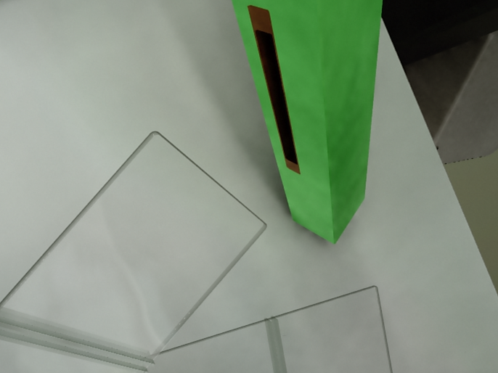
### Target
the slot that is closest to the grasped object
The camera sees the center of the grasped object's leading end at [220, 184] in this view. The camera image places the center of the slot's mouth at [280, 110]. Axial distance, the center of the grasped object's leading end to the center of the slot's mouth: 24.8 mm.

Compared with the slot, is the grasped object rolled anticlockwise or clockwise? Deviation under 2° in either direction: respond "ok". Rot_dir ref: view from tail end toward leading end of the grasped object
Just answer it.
Anticlockwise

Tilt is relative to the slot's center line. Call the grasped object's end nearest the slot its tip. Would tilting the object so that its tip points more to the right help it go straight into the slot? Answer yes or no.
no

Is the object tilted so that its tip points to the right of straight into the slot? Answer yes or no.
yes

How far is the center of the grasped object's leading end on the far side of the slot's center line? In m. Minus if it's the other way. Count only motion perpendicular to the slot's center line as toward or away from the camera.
0.005

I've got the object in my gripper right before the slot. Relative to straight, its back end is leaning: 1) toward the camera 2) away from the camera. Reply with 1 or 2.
2

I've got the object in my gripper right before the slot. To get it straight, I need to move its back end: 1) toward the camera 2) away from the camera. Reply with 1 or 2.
1
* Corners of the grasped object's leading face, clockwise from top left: [153, 127], [266, 223], [269, 226], [156, 130]
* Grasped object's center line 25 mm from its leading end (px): [156, 258]
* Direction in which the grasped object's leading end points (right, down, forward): [0.66, -0.75, 0.03]
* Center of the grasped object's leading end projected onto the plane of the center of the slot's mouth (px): [274, 116]
